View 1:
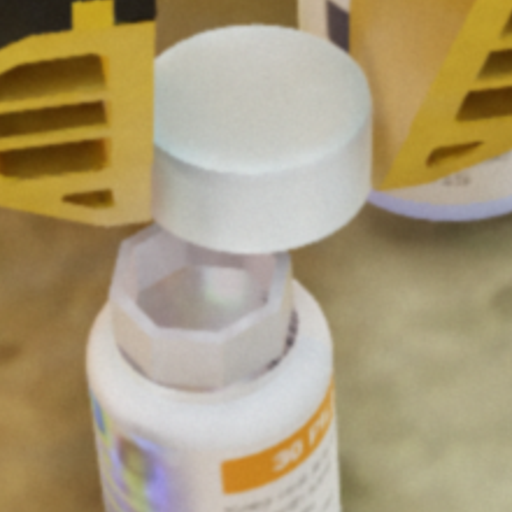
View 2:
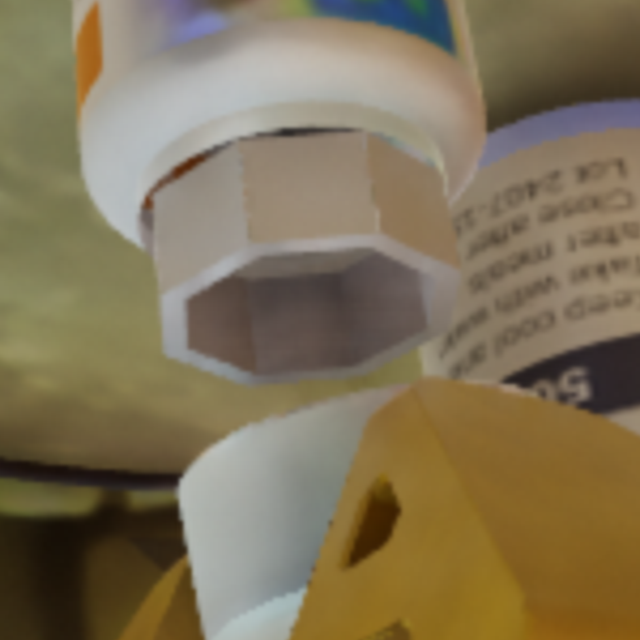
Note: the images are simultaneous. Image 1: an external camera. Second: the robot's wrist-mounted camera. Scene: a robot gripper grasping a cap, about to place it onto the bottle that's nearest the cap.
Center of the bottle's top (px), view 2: (306,315)
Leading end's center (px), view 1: (253,179)
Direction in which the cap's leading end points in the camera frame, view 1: [0.05, 0.73, 0.68]
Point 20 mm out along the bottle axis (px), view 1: (189,139)
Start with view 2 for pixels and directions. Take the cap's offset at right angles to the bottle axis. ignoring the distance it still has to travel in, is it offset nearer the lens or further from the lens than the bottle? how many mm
further from the lens, 9.7 mm
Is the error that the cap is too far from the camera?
Yes
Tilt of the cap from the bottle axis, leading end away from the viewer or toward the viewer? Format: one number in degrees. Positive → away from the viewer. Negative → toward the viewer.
-6
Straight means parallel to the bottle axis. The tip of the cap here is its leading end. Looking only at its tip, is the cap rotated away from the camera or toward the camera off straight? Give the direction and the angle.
Toward the camera, 6°
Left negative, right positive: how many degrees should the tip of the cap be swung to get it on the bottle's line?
4°
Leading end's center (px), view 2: (365,453)
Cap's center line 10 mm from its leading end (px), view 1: (252,102)
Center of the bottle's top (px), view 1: (201,275)
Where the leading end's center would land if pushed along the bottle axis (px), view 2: (355,382)
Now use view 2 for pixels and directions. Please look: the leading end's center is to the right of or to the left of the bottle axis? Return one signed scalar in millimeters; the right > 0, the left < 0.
2.4
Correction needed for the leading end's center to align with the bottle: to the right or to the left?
Left
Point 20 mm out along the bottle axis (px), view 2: (350,629)
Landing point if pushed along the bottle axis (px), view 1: (256,213)
